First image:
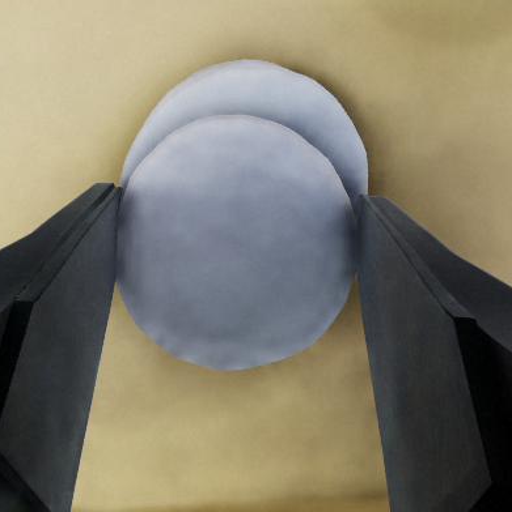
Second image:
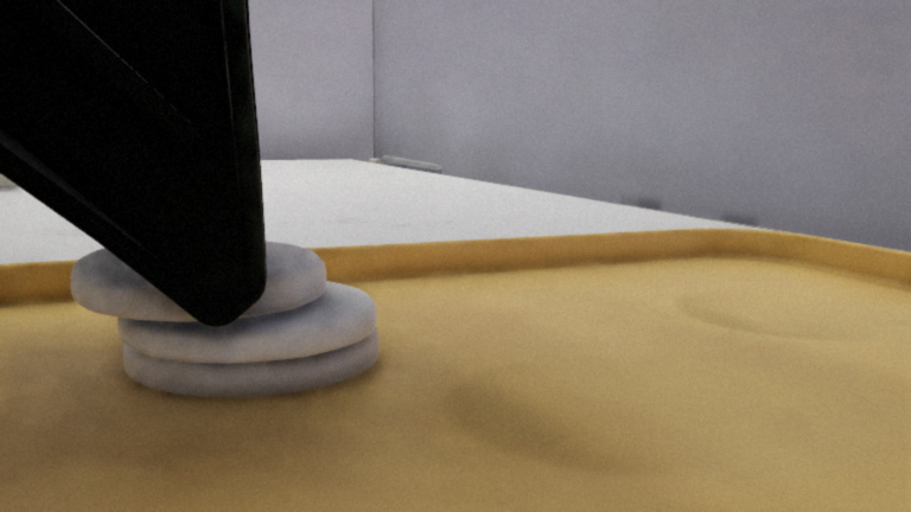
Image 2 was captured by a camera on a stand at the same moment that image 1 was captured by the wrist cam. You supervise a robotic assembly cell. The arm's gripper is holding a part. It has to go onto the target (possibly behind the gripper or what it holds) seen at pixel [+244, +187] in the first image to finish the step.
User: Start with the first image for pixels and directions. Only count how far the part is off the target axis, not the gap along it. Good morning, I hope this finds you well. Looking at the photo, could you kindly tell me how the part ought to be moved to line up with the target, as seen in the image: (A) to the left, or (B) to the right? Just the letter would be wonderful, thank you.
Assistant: B
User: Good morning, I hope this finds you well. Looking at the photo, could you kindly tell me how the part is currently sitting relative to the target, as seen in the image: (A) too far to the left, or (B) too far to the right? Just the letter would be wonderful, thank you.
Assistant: A
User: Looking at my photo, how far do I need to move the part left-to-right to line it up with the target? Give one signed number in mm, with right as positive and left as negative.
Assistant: +2.3 mm
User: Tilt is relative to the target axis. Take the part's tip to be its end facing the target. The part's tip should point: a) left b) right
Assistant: b
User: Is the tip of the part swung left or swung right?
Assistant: It's swung left.
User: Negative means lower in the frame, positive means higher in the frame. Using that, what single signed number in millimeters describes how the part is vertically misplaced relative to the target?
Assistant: -11.1 mm
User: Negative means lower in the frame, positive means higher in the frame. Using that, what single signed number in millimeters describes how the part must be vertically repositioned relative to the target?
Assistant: +11.1 mm
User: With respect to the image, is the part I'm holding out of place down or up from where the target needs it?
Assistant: down
